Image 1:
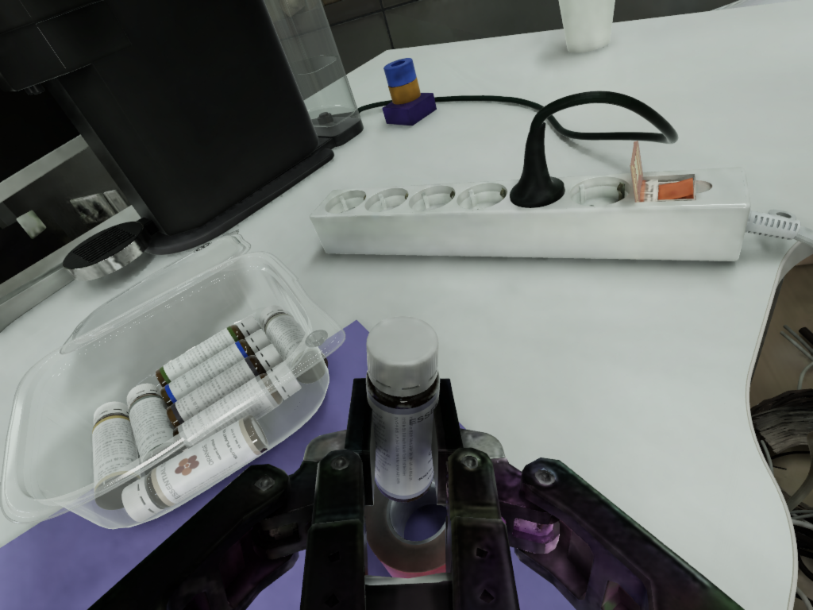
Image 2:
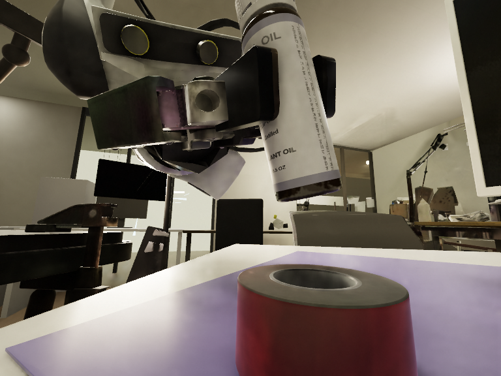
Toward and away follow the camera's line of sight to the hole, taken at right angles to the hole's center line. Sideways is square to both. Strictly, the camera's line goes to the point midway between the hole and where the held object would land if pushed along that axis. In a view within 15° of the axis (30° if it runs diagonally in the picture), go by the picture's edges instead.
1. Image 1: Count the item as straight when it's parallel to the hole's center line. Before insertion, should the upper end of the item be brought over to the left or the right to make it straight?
left
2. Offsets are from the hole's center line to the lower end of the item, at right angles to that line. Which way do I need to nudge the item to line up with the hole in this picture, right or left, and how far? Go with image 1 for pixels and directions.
Left, 0.9 mm
